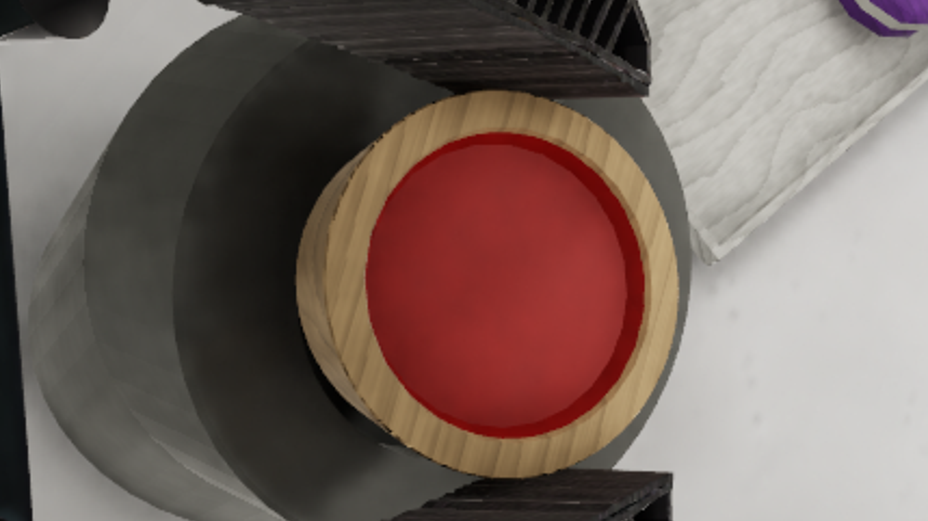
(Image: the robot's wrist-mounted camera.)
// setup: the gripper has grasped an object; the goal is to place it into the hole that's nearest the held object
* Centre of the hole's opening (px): (475, 289)
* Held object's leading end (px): (455, 287)
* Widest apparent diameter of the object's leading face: 318 px
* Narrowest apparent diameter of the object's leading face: 296 px
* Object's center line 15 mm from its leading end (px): (512, 286)
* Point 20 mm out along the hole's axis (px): (556, 310)
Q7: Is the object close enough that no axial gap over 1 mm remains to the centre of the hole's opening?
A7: No
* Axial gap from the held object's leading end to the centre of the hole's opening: 9.6 mm
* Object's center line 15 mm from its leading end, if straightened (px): (518, 304)
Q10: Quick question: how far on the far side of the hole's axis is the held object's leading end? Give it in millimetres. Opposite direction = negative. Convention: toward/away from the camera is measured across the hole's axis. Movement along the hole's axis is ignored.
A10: -9.6
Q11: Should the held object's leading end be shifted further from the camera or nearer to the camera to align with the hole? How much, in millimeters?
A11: Further, 9.6 mm
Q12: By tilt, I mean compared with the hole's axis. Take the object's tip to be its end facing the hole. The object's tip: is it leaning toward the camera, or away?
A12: away
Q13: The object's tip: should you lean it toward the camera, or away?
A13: toward
